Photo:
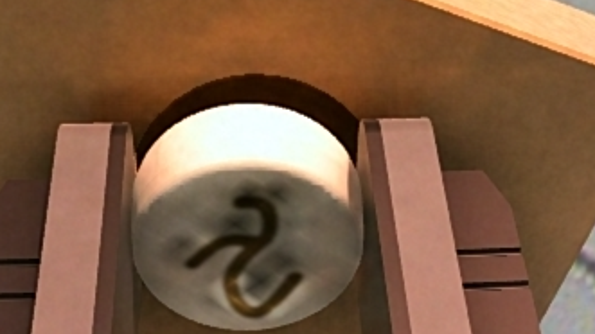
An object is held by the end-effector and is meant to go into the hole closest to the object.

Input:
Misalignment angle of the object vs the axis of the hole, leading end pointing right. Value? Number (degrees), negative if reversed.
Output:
-1.5
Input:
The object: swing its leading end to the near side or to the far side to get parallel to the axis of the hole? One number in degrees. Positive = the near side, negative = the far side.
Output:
-10.3
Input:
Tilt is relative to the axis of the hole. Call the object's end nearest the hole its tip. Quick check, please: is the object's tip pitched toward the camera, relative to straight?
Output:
Yes
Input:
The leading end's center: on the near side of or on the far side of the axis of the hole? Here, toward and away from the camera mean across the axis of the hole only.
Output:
near side
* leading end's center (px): x=247, y=188
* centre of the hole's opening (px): x=256, y=187
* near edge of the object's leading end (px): x=248, y=98
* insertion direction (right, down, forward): [-0.03, -0.46, 0.89]
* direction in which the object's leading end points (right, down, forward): [-0.05, -0.61, 0.79]
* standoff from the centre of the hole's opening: 2.8 mm
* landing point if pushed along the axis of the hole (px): x=247, y=175
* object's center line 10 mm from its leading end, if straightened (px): x=245, y=237
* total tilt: 10.4°
